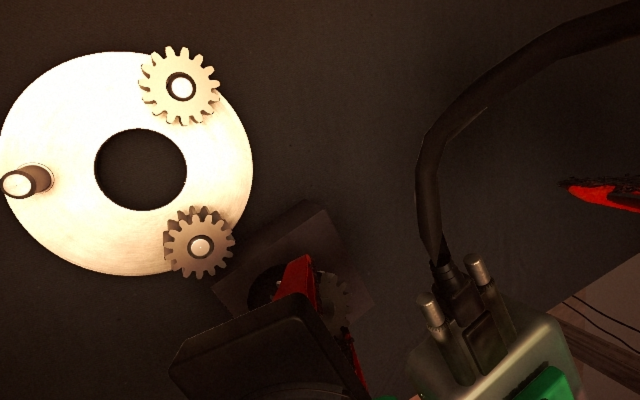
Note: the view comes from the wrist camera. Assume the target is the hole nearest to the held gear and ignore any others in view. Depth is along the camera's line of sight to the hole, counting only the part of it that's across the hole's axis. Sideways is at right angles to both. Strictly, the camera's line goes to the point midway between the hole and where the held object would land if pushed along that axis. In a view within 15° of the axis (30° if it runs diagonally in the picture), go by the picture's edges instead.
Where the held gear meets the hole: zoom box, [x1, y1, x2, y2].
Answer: [200, 210, 360, 370]
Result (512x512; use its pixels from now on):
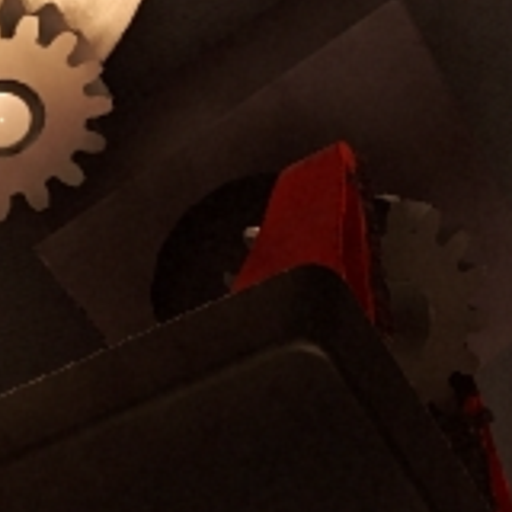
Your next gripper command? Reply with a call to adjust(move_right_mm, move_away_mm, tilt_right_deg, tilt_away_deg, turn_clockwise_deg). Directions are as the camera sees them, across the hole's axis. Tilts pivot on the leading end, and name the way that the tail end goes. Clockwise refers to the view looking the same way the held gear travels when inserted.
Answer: adjust(-6.8, 6.4, -16, 5, 0)
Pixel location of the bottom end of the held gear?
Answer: [318, 296]
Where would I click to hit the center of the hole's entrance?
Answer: [258, 275]
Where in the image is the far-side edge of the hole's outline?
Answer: [313, 346]
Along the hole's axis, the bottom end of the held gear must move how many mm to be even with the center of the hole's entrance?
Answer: 29.2 mm
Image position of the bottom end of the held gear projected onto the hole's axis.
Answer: [307, 342]
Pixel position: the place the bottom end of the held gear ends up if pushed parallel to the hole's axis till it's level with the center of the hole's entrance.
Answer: [269, 234]
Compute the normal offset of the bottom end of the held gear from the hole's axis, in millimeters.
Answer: 9.3
